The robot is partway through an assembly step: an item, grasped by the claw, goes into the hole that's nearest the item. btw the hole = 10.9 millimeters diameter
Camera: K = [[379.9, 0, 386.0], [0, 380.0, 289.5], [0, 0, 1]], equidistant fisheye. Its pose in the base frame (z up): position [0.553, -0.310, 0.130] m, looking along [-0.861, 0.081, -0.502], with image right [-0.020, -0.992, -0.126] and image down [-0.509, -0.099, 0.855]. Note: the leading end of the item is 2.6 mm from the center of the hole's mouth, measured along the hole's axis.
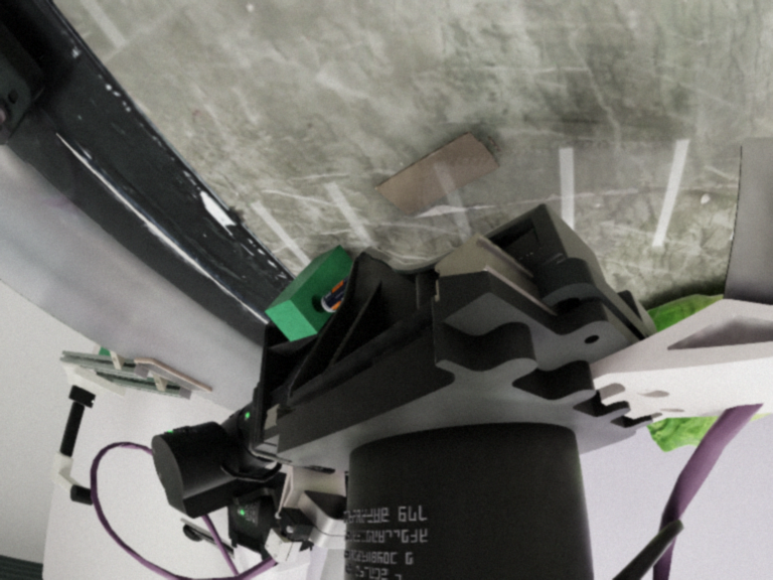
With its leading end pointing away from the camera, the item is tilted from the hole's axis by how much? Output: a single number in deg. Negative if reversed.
3

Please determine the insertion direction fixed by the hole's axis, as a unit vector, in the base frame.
[-0.66, 0.75, 0.00]

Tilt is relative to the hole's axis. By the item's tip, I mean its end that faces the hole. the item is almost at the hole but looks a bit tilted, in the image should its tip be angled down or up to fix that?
its tip should be angled up.

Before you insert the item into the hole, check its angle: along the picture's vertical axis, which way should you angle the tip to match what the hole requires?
Up

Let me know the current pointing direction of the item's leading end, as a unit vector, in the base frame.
[-0.78, 0.62, 0.12]

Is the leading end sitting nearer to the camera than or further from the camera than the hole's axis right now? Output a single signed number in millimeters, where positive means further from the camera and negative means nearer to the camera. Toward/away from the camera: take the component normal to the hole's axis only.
3.4

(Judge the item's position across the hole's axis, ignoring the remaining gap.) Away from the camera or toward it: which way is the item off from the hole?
away

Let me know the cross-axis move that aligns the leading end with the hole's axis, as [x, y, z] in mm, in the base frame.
[3.0, 2.6, 0.7]

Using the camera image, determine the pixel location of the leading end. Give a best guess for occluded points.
(329, 303)

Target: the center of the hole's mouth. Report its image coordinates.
(320, 303)

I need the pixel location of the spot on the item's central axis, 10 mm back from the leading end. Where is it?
(339, 295)

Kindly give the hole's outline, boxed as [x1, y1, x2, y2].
[311, 293, 328, 313]

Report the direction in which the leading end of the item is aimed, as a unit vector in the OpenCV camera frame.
[-0.61, 0.43, 0.66]

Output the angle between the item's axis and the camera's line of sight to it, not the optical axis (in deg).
40°

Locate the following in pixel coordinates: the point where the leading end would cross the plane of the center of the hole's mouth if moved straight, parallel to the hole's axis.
(326, 305)

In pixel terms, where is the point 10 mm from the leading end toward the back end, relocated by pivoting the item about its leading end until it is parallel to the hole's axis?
(341, 299)
